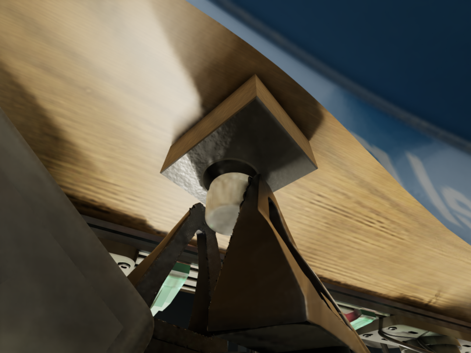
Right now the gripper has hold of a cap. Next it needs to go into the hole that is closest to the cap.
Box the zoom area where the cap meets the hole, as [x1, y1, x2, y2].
[160, 130, 290, 260]
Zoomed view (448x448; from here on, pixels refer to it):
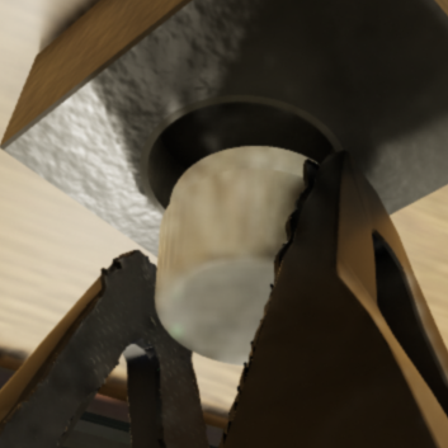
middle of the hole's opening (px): (243, 177)
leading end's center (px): (257, 209)
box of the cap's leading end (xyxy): [170, 144, 345, 265]
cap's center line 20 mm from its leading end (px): (254, 308)
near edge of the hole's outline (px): (247, 101)
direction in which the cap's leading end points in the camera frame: [0.03, -0.68, 0.73]
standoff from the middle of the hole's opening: 2 mm
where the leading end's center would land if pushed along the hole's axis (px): (258, 199)
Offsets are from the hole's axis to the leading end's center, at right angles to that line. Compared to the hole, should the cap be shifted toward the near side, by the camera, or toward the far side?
Toward the near side, 5 mm.
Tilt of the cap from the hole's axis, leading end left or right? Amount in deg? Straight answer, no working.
left, 0.6°
